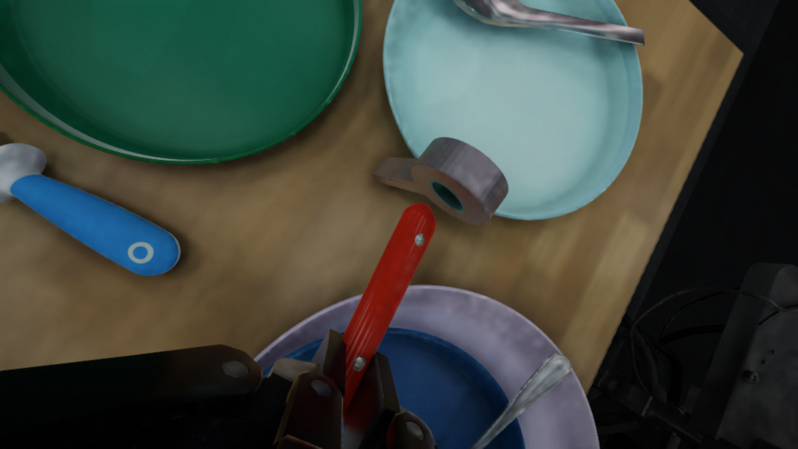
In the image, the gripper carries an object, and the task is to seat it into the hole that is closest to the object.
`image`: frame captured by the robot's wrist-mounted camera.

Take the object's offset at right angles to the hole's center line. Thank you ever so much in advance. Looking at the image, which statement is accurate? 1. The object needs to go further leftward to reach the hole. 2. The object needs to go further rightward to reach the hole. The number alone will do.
2
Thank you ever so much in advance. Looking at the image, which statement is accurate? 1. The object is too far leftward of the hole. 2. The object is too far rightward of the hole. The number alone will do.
1
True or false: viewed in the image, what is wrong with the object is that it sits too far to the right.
False
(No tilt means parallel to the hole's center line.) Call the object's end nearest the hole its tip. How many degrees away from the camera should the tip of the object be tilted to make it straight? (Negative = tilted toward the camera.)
-7°
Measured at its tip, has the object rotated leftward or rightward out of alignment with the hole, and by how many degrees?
Leftward, 10°
